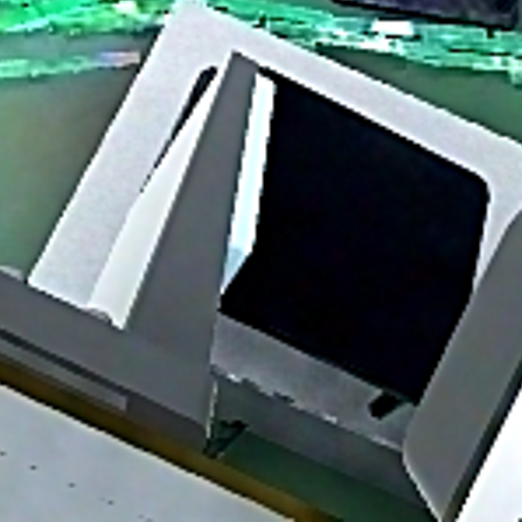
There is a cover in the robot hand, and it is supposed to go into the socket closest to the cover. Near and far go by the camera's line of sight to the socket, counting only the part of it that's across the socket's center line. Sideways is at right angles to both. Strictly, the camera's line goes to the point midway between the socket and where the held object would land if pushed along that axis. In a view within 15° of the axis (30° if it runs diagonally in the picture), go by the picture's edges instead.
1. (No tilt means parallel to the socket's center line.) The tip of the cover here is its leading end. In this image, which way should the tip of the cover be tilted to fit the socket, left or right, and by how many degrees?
Right, 7 degrees

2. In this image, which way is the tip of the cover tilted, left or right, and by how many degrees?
Left, 7 degrees

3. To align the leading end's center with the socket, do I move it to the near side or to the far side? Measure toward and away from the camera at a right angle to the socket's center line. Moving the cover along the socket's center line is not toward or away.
far side

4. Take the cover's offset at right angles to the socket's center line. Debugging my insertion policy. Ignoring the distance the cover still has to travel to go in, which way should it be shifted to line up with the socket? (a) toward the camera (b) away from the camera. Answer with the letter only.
b

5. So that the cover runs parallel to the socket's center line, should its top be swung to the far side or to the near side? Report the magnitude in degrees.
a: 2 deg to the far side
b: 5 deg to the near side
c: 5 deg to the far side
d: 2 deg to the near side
b

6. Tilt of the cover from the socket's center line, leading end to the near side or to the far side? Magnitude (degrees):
5 deg to the near side
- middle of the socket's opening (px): [288, 201]
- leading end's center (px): [297, 274]
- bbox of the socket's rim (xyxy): [115, 61, 439, 361]
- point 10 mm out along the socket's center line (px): [304, 173]
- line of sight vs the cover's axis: 34 deg
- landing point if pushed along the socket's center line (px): [283, 295]
